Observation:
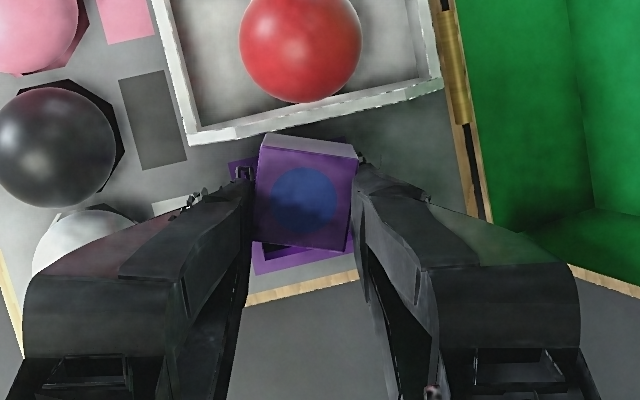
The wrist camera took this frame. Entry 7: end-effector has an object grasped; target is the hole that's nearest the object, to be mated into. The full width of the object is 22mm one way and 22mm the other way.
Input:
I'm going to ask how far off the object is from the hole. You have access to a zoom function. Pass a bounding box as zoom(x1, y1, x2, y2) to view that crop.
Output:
zoom(180, 40, 460, 320)
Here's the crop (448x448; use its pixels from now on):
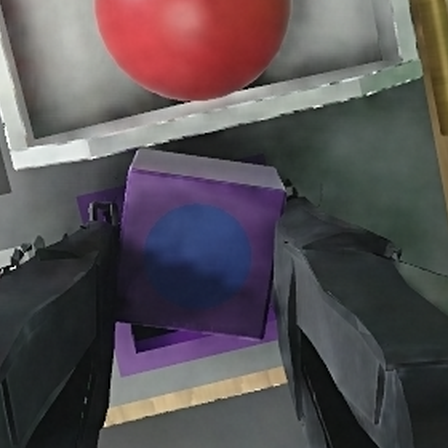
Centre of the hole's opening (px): (191, 267)
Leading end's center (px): (197, 225)
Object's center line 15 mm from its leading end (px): (197, 246)
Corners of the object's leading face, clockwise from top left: (137, 147), (277, 167), (256, 302), (119, 283)
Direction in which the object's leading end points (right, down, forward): [-0.02, -0.22, 0.97]
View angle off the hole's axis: 11.9 degrees
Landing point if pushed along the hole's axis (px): (192, 214)
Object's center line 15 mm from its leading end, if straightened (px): (205, 242)
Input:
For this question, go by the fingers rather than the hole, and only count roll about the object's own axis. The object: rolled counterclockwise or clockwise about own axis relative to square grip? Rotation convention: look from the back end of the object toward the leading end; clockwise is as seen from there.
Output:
Clockwise
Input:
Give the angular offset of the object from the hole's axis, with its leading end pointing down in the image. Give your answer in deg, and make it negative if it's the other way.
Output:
-2.2
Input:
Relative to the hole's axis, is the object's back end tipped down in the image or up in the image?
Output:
Down
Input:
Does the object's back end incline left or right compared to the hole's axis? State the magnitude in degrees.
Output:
4.5 degrees left
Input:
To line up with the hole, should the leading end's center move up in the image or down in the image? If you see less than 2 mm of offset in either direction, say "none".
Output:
Down
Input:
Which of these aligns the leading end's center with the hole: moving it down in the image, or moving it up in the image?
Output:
Down
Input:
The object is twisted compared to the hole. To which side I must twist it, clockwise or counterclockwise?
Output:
Counterclockwise
